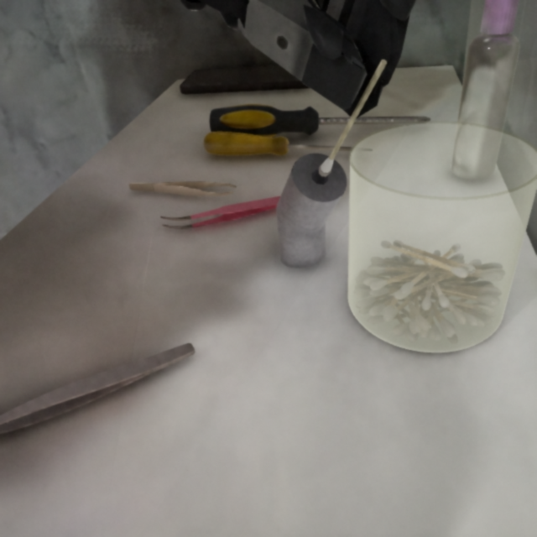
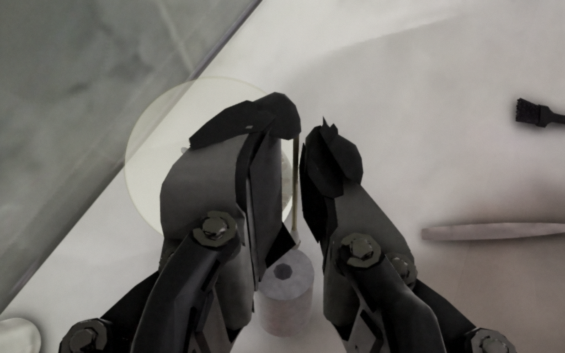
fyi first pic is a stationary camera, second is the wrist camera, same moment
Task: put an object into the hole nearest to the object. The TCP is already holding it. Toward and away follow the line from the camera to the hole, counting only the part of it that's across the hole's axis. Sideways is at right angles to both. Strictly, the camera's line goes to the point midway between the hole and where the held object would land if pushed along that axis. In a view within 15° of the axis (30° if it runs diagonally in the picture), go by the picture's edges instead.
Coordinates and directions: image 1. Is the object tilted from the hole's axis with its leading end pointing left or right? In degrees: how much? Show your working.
Leading end at [322, 174]
50 mm back along its center line: [363, 99]
If it were straight, that would be at [362, 98]
The difference has a component of 1.4 px right
At about 2.76 px/mm, that's 1.4 / 2.76 = 0.5 mm
Its back end leans asin(0.5 / 50) = 1° that way, so its leading end points left
So: left, 1°
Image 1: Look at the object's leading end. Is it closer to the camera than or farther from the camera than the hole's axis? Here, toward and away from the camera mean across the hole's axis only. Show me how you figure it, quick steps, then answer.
Image 1: leading end at [322, 174], hole at [319, 177]
Image 2: leading end at [293, 247], hole at [283, 271]
Let g be the gap along the axis, d the offset away from image 1's camera, and s the offset to the right in image 1
s ≈ 0.5 mm
In image 1 it looks 1.8 mm out along the axis: 0.6 g + 0.8 d = 1.8
In image 2 it looks 10.0 mm out along the axis: 0.52 g - 0.53 d + 0.67 s = 10.0
Solving: g = 11.8 mm, d = -6.6 mm
So: closer
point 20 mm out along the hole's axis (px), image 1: [332, 152]
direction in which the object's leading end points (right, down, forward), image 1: [-0.19, 0.36, 0.91]
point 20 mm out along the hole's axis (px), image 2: [282, 245]
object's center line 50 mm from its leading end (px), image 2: [295, 162]
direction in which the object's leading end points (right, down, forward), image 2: [0.01, 0.72, 0.70]
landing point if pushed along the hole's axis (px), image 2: [293, 262]
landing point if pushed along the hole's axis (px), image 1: [315, 187]
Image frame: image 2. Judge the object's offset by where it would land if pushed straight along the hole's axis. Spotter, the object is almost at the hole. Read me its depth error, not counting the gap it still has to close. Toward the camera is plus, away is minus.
-4.6 mm
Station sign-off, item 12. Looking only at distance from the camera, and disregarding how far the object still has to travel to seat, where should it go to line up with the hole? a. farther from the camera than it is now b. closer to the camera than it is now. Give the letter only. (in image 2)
b
